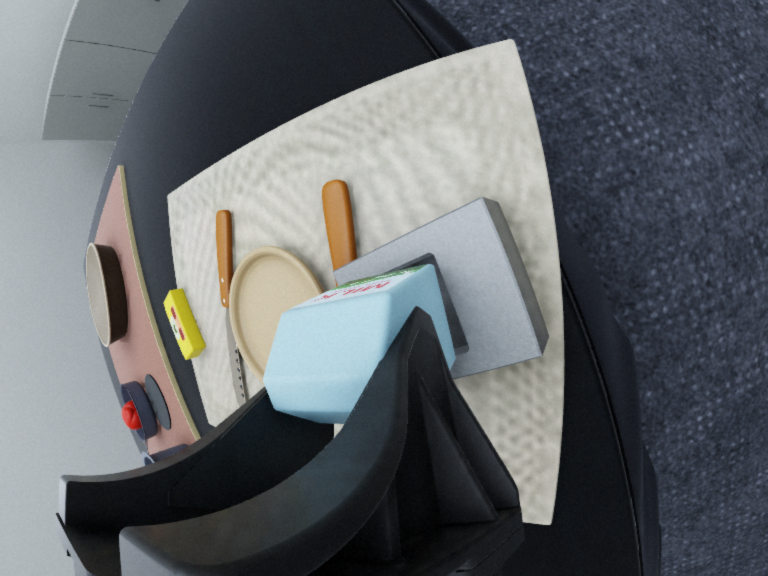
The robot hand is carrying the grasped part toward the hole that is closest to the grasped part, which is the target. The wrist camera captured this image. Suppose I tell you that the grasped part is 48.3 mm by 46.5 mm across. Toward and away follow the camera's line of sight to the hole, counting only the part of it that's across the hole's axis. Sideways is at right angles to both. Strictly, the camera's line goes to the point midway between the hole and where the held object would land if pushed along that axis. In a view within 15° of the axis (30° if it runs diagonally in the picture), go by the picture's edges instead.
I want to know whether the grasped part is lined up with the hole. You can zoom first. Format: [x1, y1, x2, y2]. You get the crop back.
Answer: [240, 210, 550, 520]
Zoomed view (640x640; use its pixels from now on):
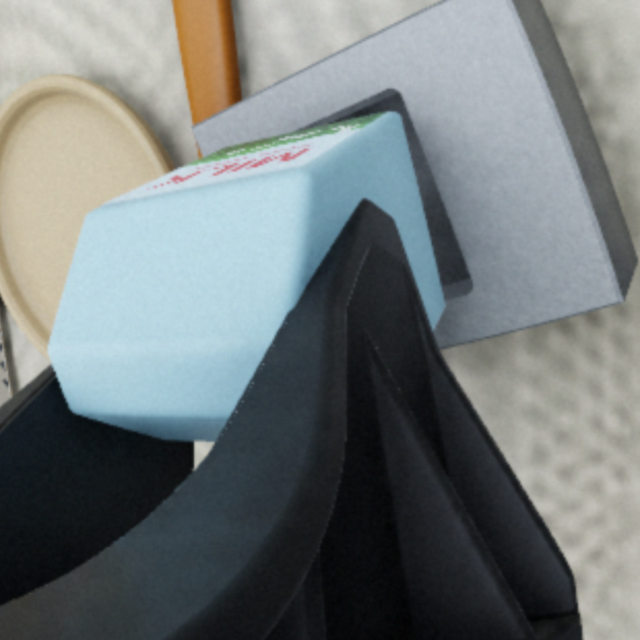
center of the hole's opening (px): (350, 219)
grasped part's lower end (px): (333, 226)
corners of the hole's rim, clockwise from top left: (240, 155), (397, 84), (476, 292), (309, 335)
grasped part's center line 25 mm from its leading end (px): (292, 264)
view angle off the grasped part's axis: 27.4 deg
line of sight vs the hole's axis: 31.0 deg
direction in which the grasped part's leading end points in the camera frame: [0.38, -0.23, 0.89]
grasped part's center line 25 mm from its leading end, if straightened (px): (274, 254)
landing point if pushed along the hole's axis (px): (349, 219)
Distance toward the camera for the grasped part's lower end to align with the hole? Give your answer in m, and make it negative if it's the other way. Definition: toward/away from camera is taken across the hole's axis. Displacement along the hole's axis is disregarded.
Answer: 0.000
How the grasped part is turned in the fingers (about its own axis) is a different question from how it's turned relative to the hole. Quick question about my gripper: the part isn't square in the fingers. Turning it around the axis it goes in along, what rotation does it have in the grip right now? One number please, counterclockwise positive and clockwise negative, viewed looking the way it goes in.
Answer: -9.8°
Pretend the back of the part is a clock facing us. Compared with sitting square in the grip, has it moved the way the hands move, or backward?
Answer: It has moved the way the hands move, 9.8°.
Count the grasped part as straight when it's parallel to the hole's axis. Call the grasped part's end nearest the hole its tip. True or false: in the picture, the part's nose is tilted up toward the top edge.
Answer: True
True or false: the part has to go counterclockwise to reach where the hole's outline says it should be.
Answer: True.
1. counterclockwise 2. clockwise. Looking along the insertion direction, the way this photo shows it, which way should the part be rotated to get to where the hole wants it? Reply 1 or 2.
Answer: 1
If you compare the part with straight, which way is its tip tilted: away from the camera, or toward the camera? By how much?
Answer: Away from the camera, 6.2 degrees
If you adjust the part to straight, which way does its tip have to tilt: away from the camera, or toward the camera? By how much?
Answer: Toward the camera, 6.2 degrees
